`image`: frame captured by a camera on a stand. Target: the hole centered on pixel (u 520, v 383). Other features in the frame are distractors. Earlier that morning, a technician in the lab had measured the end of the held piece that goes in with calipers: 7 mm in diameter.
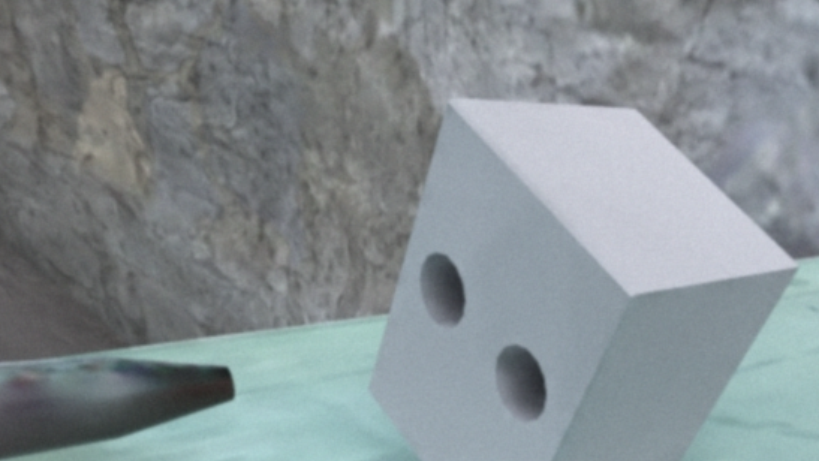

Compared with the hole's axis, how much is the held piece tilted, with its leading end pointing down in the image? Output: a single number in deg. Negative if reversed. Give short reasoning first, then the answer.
Leading end at (229, 383)
10 mm back along its center line: (77, 401)
If it were straight, that would be at (83, 410)
The difference has a component of 10.9 px up in the image
At about 13.86 px/mm, that's 10.9 / 13.86 = 0.8 mm
Its tail end leans asin(0.8 / 10) = 5° that way, so its leading end points down in the image
=> +5
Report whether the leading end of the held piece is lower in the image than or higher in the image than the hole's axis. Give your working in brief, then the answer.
Leading end at (229, 383), hole at (520, 383)
Gap along the axis ≈ 32.2 mm
Pushed straight in, it lands at (540, 325)
Its miss has a component of 52.6 px up in the image
Scale that way ≈ 8.91 px/mm
Offset = 52.6 / 8.91 = 5.9 mm
=> Higher
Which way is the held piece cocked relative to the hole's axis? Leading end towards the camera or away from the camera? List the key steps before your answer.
Leading end at (229, 383)
10 mm back along its center line: (77, 401)
If it were straight, that would be at (83, 410)
The difference has a component of 3.6 px away from the camera
At about 3.88 px/mm, that's 3.6 / 3.88 = 0.9 mm
Its tail end leans asin(0.9 / 10) = 5° that way, so its leading end points towards the camera
=> Towards
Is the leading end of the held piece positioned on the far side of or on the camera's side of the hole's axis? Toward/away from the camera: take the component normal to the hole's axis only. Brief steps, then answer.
Leading end at (229, 383), hole at (520, 383)
Gap along the axis ≈ 32.2 mm
Pushed straight in, it lands at (540, 325)
Its miss has a component of 33.6 px towards the camera
Scale that way ≈ 5.42 px/mm
Offset = 33.6 / 5.42 = 6.2 mm
=> Camera's side
